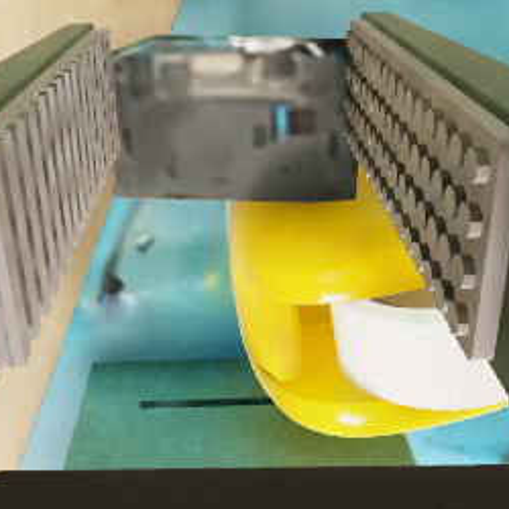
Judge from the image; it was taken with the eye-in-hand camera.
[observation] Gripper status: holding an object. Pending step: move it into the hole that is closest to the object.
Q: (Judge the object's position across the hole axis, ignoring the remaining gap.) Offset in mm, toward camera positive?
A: 11.9 mm
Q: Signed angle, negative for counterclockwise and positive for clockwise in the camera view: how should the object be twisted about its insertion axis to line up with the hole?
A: -7°
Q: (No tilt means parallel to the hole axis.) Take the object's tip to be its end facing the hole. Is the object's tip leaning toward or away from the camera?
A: It's leaning away from the camera.
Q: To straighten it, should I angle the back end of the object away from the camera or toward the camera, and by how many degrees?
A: Away from the camera, 9 degrees
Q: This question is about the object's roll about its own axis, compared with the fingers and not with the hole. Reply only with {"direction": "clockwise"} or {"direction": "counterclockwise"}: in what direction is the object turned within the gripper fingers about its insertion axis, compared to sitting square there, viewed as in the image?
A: {"direction": "clockwise"}
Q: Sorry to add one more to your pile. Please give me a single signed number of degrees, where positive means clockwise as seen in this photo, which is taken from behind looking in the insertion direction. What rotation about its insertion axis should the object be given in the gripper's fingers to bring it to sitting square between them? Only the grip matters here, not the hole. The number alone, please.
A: -6
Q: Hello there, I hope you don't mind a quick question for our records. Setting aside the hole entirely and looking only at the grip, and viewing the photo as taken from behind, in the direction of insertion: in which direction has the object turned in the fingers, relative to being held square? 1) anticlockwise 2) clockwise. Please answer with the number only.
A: 2
